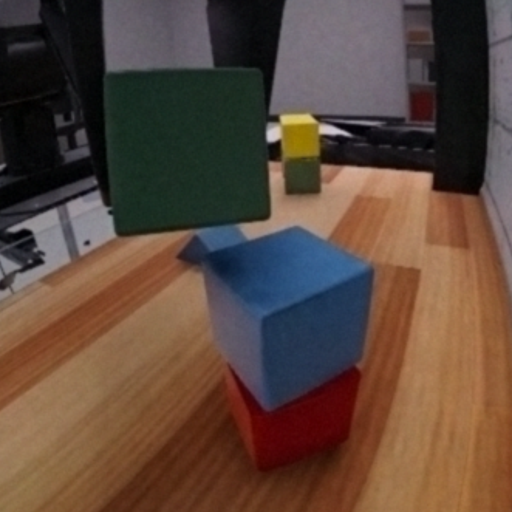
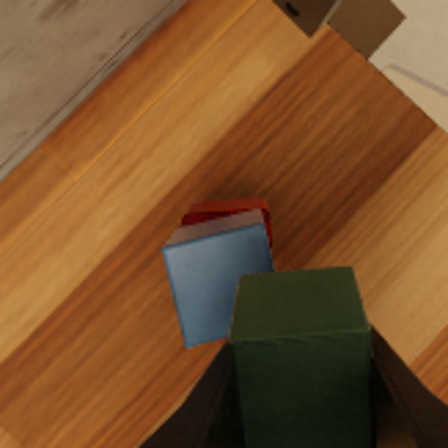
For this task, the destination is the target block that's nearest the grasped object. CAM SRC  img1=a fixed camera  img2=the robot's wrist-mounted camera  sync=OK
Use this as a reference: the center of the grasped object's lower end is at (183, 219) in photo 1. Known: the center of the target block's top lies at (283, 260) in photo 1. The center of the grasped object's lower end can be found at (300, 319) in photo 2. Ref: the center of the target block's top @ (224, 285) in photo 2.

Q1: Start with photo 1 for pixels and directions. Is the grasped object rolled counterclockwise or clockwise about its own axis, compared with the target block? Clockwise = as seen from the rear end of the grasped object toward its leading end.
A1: Clockwise
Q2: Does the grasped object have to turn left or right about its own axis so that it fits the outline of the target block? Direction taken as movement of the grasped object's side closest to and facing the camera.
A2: Right
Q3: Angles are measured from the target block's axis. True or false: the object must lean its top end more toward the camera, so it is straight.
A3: True
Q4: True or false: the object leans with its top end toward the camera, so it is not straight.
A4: False
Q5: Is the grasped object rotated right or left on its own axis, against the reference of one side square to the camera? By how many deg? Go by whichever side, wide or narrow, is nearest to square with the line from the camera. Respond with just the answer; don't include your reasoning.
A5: Right, 9°
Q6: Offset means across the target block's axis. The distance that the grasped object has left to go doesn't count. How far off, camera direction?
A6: 2 mm too far from the camera.
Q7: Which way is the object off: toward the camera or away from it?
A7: Away from the camera, 2 mm.
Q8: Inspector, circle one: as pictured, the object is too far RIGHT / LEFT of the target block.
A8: Left
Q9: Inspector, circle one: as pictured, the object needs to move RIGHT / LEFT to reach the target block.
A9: Right
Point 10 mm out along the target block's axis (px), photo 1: (282, 218)
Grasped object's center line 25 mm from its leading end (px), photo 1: (175, 102)
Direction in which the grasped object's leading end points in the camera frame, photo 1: [0.07, 0.99, 0.11]
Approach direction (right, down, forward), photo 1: [0.09, 0.94, 0.33]
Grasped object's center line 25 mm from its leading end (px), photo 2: (304, 385)
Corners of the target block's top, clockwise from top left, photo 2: (159, 247), (263, 222), (287, 323), (184, 350)
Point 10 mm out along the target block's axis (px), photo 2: (222, 297)
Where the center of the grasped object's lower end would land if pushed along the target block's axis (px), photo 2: (296, 304)
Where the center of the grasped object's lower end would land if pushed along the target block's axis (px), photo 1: (191, 265)
